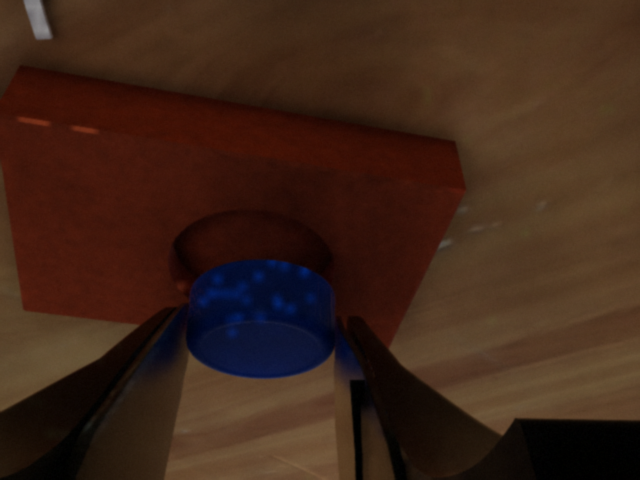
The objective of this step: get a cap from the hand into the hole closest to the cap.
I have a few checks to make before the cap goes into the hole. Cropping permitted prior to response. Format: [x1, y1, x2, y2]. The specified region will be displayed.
[130, 100, 440, 410]
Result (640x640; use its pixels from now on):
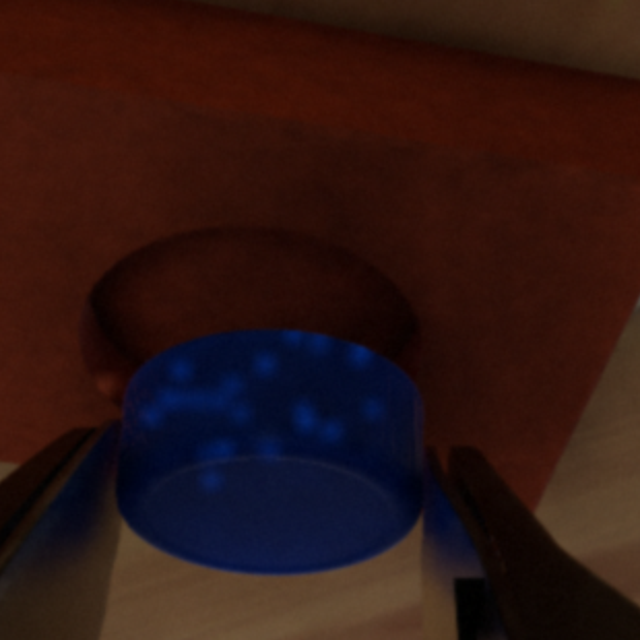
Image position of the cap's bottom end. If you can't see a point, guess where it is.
[274, 411]
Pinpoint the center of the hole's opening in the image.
[251, 350]
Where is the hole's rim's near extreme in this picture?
[259, 226]
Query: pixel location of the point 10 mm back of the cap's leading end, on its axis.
[270, 499]
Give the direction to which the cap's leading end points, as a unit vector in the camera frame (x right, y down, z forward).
[-0.01, -0.81, 0.58]
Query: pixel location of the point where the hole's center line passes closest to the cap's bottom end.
[246, 410]
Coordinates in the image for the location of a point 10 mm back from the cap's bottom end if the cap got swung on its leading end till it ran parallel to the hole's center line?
[269, 491]
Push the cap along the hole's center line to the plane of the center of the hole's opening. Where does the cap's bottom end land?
[278, 350]
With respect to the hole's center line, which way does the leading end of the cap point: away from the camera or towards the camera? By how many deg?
Towards, 9 degrees
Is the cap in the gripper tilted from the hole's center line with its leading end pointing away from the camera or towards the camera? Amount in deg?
Towards, 9 degrees
